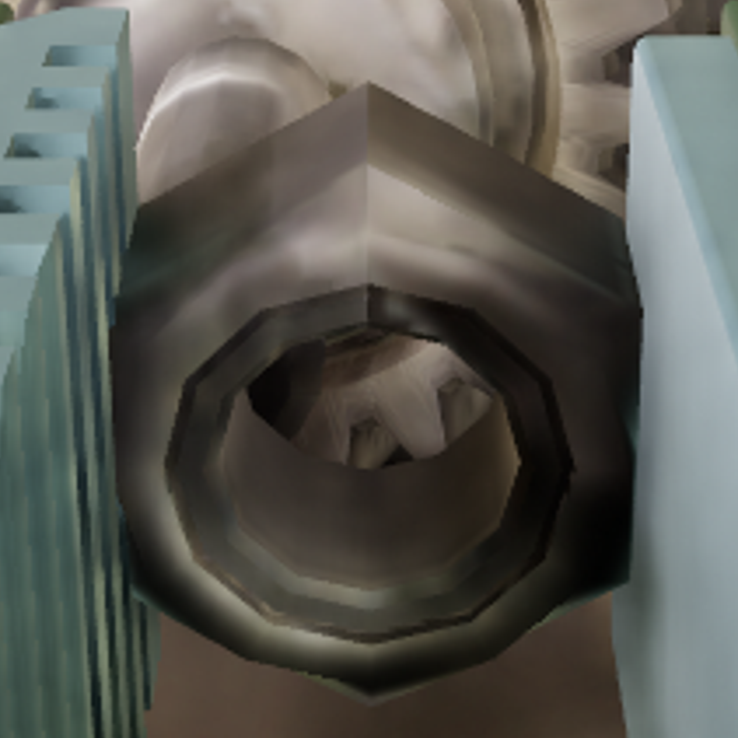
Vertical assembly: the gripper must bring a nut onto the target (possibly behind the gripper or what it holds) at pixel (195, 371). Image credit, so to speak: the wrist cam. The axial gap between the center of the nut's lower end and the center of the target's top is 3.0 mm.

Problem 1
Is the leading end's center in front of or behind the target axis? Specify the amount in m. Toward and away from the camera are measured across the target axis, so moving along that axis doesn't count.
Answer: In front, 0.0025 m

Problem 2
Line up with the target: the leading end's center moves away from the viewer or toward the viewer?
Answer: Away

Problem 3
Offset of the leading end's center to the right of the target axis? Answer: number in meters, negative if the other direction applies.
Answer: 0.0060

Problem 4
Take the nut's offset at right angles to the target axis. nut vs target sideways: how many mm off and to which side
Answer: 6.0 mm, right
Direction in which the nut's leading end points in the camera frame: [-0.01, -0.44, 0.90]

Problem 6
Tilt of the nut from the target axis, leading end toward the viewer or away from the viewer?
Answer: Toward

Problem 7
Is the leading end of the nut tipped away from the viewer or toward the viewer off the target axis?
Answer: Toward
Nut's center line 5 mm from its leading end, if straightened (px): [370, 402]
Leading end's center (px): [370, 349]
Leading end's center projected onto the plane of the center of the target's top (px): [370, 321]
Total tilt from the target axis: 7.0°
